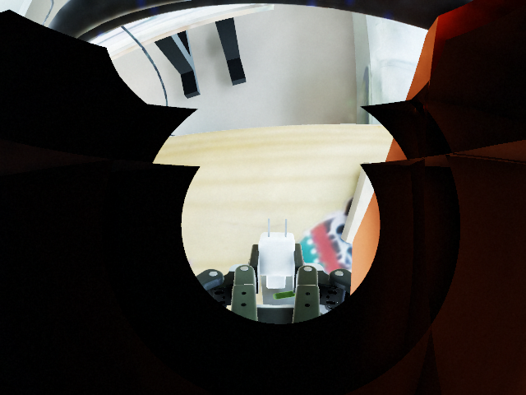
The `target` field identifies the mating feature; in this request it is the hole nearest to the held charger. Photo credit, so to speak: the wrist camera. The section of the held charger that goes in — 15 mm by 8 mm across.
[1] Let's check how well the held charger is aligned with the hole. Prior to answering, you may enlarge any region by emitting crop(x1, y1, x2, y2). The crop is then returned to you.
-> crop(230, 220, 330, 320)
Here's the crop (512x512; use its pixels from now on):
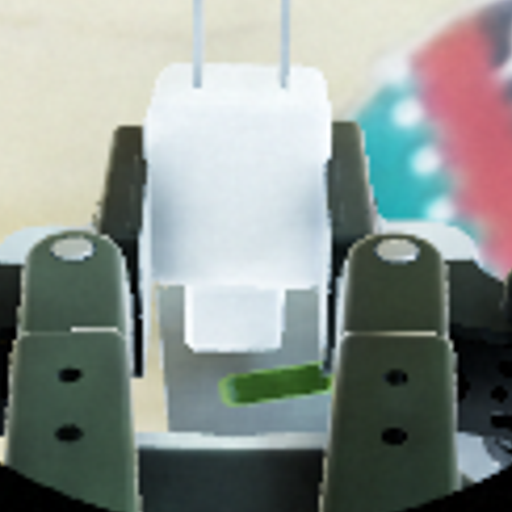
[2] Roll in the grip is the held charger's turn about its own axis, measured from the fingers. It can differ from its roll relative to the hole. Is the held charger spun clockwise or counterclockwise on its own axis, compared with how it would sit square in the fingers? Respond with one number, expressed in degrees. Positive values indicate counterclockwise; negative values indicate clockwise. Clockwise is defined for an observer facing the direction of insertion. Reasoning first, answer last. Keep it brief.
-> Across its leading end, its midline runs from (185, 341) to (280, 344)
Square in the fingers, that would run from (185, 341) to (280, 343)
So it's rolled about 1° clockwise
So: -1
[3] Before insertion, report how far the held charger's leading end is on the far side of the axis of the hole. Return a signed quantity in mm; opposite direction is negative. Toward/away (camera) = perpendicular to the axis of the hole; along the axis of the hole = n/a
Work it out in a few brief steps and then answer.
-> Leading end at (232, 343), hole at (279, 383)
Gap along the axis ≈ 4.7 mm
Pushed straight in, it lands at (236, 368)
Its miss has a component of 20.2 px to the far side
Scale that way ≈ 3.03 px/mm
Offset = 20.2 / 3.03 = 6.7 mm
So: 6.7
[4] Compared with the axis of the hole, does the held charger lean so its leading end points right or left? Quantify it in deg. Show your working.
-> Leading end at (232, 343)
50 mm back along its center line: (241, 37)
If it were straight, that would be at (195, 39)
The difference has a component of 46.4 px right
At about 6.85 px/mm, that's 46.4 / 6.85 = 6.8 mm
Its back end leans asin(6.8 / 50) = 8° that way, so its leading end points left
So: 8° left
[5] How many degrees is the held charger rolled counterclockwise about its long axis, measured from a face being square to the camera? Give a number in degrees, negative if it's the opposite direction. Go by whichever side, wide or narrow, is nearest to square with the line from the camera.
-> -1
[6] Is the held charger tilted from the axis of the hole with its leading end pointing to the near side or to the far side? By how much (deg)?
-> 1° to the far side
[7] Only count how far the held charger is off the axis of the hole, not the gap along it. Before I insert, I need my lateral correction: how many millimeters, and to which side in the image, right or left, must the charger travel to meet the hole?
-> 6.4 mm, right
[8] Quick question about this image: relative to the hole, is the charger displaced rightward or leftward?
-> It's displaced leftward.
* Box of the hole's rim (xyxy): [225, 362, 335, 405]
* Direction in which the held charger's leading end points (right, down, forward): [-0.01, 0.99, 0.12]
